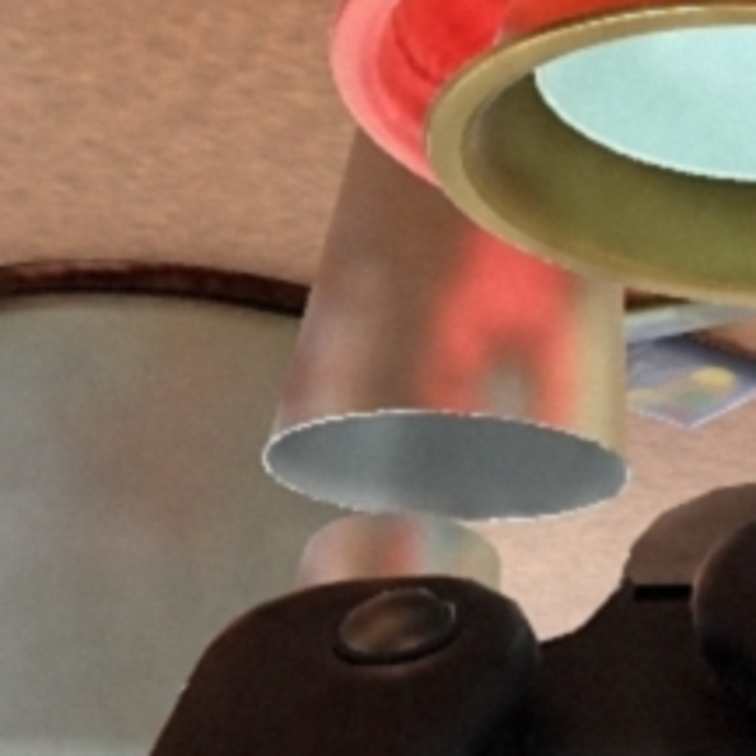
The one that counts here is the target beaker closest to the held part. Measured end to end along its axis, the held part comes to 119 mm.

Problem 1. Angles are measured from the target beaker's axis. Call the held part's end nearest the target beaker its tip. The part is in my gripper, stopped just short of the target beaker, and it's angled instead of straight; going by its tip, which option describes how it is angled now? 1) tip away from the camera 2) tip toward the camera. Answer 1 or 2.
1

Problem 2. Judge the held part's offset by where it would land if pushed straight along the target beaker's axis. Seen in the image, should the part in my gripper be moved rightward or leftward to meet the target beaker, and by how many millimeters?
Rightward, 10.2 mm

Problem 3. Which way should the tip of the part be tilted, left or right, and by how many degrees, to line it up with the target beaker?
Left, 2 degrees
